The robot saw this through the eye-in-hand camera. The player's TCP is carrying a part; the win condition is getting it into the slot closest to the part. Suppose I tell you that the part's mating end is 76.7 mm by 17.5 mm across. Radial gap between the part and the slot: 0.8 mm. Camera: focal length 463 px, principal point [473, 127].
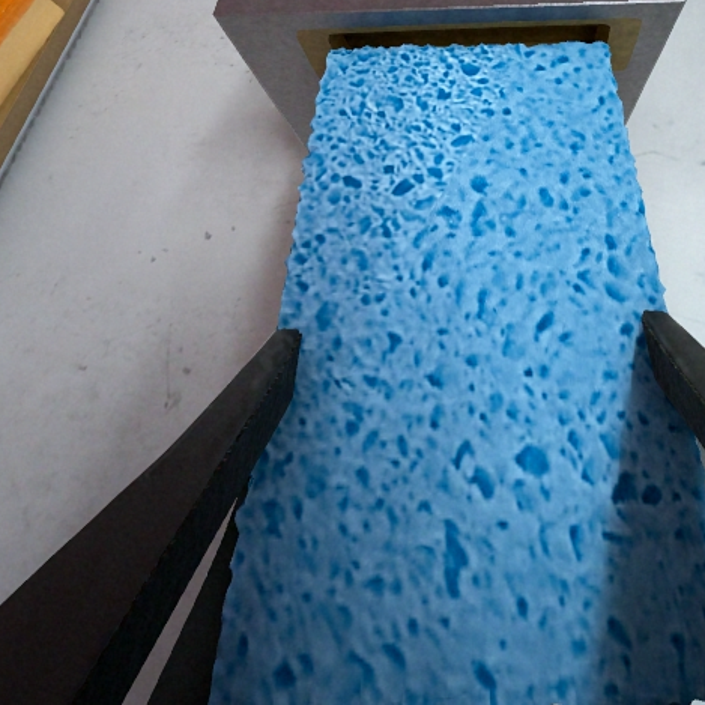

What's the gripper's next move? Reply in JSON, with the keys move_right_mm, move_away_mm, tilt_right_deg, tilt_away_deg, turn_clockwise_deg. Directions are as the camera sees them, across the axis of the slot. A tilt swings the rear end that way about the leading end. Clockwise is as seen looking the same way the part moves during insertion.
{"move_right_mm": 0.4, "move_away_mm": 0.0, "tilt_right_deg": 0, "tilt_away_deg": -1, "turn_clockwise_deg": -1}

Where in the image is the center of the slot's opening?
[470, 51]

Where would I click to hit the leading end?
[469, 59]

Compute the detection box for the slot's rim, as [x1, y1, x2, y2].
[325, 23, 614, 76]

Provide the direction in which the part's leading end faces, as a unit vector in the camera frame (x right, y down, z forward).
[-0.02, -0.86, 0.52]

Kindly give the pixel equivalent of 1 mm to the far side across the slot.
2.3

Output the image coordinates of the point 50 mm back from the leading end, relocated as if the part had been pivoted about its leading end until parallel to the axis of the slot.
[473, 229]

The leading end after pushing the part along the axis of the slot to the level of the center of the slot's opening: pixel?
[469, 51]

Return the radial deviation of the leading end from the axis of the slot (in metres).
0.0004 m
